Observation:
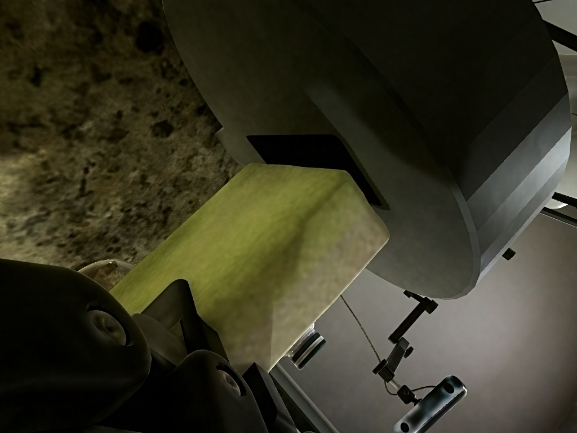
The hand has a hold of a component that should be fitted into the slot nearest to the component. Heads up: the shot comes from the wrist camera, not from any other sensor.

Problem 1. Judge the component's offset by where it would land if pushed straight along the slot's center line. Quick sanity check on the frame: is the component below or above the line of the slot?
Below
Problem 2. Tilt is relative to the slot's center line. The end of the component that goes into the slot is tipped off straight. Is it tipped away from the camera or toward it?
away
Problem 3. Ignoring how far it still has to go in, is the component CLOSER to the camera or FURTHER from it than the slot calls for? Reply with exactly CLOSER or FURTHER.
CLOSER
